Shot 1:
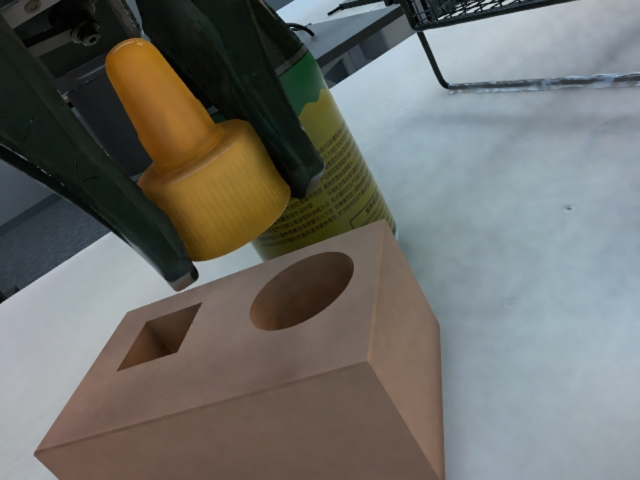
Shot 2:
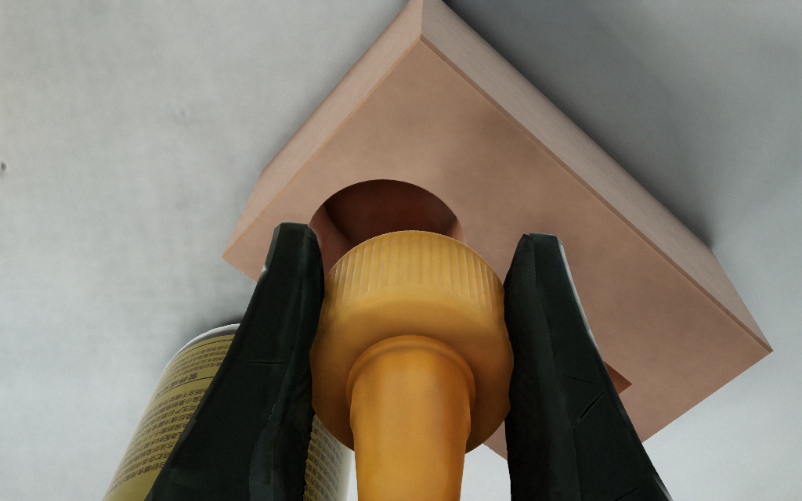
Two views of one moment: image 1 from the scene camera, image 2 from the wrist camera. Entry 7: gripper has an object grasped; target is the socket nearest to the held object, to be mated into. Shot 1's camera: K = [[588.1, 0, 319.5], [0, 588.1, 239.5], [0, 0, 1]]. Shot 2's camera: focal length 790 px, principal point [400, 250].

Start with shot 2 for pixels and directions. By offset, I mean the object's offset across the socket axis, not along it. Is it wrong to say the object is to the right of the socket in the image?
No
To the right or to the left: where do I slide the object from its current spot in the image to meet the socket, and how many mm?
To the left, 5.6 mm
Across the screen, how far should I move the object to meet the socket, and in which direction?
5.6 mm to the left
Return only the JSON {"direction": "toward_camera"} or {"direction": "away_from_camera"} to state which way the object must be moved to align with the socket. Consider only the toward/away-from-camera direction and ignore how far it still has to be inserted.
{"direction": "away_from_camera"}
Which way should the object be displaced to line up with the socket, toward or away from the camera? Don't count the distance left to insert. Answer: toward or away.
away
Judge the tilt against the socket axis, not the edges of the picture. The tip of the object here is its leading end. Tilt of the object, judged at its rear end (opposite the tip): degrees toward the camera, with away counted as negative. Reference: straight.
4°
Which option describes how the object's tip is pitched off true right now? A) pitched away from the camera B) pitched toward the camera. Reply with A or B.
A
